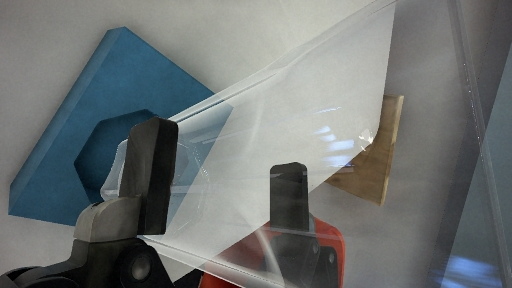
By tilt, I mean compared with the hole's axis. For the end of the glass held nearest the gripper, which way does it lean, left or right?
right

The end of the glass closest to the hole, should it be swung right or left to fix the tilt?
It should be swung right.

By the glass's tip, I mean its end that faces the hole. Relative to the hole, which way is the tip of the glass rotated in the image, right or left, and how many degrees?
Left, 13 degrees

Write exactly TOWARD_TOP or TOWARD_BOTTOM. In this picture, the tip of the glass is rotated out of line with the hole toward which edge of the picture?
TOWARD_BOTTOM
